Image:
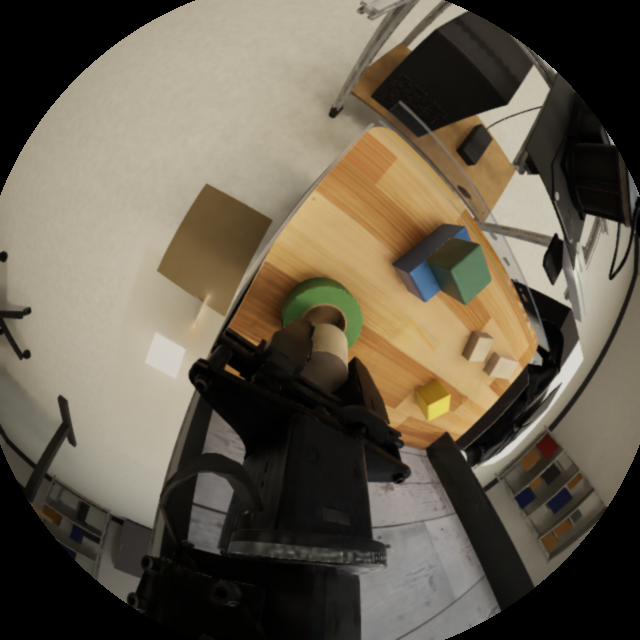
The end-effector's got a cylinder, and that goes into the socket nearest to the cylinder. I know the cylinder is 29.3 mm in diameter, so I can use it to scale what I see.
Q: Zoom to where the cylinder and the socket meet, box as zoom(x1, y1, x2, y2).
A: zoom(250, 290, 380, 420)
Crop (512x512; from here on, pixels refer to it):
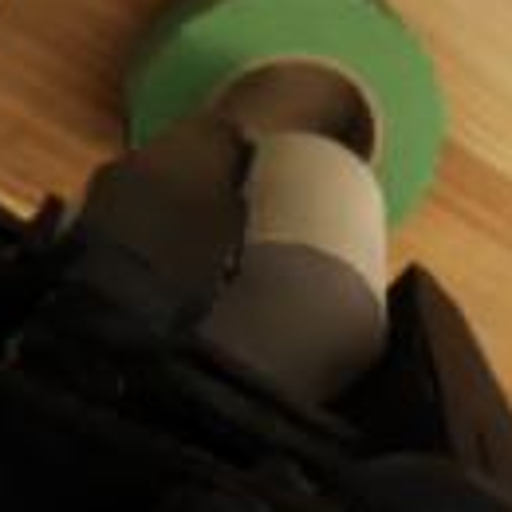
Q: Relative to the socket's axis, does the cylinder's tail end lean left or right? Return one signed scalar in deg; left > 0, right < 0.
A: +13
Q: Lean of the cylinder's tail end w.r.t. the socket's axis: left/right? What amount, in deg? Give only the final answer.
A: left, 13 degrees
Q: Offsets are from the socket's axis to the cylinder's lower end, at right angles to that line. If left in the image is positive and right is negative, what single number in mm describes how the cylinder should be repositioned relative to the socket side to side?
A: -3.1 mm
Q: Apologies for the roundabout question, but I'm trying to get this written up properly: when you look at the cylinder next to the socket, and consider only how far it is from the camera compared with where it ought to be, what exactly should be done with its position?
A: Move it closer to the camera
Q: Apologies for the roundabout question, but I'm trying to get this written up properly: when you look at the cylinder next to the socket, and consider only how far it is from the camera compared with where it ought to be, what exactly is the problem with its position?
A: It's too far from the camera
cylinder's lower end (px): (292, 212)
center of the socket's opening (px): (288, 142)
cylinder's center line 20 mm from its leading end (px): (283, 285)
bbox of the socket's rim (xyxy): [201, 60, 374, 218]
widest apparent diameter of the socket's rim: 176 px
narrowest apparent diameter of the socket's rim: 154 px
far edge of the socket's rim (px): (312, 213)
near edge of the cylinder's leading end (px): (267, 133)
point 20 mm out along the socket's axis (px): (308, 198)
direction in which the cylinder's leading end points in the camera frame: [0.08, -0.44, 0.90]
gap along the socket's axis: 18.0 mm
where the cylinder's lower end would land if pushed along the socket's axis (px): (276, 160)
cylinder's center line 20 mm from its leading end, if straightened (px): (315, 283)
